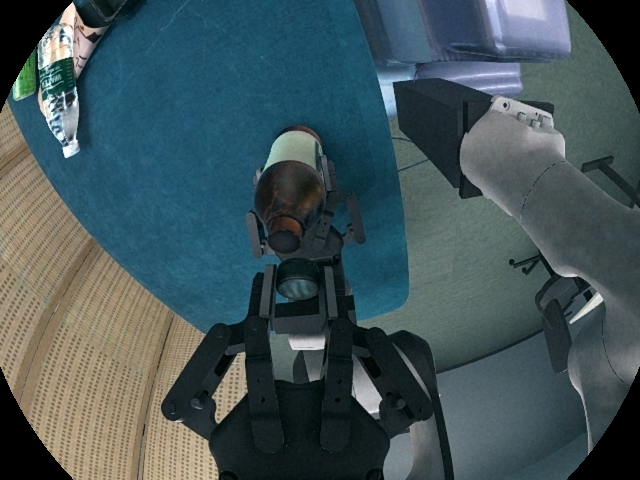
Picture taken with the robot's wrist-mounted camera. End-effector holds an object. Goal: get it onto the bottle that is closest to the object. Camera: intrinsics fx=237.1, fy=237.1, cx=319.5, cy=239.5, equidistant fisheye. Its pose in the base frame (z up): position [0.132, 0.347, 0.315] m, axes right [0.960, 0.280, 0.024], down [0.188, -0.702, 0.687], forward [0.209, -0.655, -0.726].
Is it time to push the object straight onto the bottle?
No. Shift the object 11.7 mm left and 3.0 mm towards the camera. Then push it straight on.
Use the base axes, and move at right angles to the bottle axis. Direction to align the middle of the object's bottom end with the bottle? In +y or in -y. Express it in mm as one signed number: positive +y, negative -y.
1.3
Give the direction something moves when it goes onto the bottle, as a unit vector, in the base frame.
[0.00, 0.00, -1.00]
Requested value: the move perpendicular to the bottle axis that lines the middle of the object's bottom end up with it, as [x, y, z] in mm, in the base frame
[-12.0, 1.3, 0.0]
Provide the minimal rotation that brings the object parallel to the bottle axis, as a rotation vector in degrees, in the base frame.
[-2, -2, 0]
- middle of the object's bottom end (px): (298, 270)
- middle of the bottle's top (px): (283, 242)
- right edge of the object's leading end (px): (318, 272)
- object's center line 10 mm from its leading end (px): (297, 282)
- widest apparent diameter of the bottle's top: 34 px
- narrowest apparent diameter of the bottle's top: 24 px
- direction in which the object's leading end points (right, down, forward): [-0.04, -0.71, 0.70]
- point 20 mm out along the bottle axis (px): (281, 262)
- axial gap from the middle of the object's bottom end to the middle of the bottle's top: 23.5 mm
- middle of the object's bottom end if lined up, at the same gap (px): (281, 266)
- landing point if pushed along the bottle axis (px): (299, 246)
